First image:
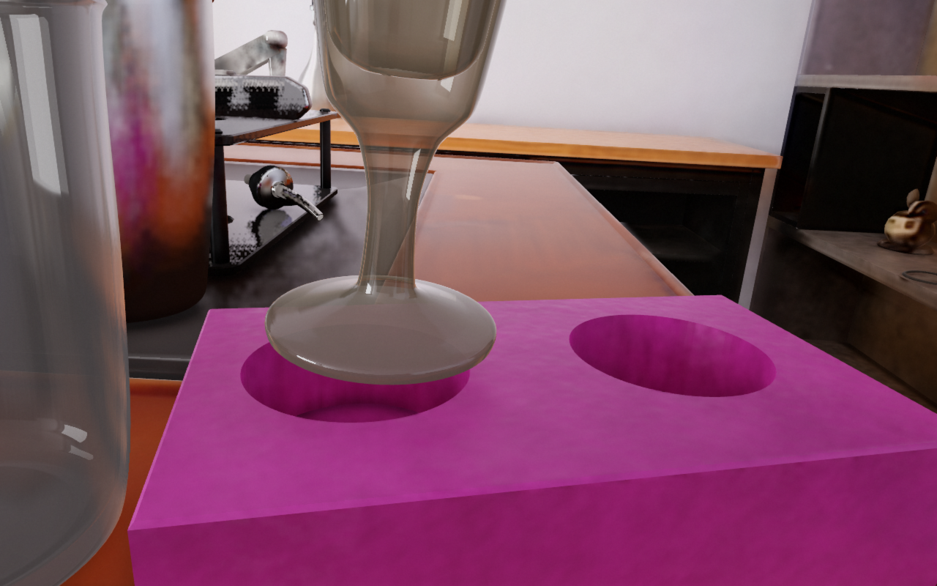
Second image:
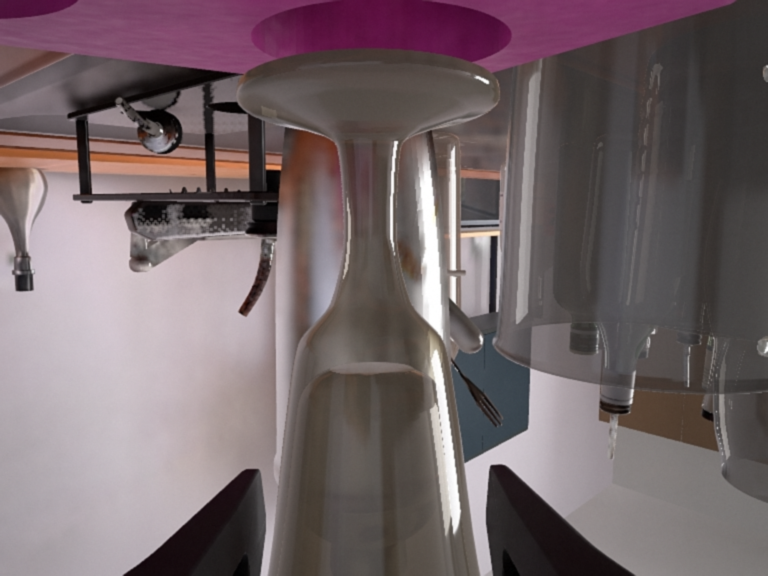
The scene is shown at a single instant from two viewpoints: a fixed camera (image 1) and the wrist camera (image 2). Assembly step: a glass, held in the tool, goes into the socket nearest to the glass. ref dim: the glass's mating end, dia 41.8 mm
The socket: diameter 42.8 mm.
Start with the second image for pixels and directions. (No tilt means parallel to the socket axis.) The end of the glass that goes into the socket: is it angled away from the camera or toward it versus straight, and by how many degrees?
Away from the camera, 4.2°

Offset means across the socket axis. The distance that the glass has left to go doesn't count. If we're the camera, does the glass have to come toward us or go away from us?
away from us

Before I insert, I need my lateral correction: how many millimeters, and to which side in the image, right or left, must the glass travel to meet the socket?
2 mm, right

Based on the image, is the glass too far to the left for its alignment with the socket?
Yes
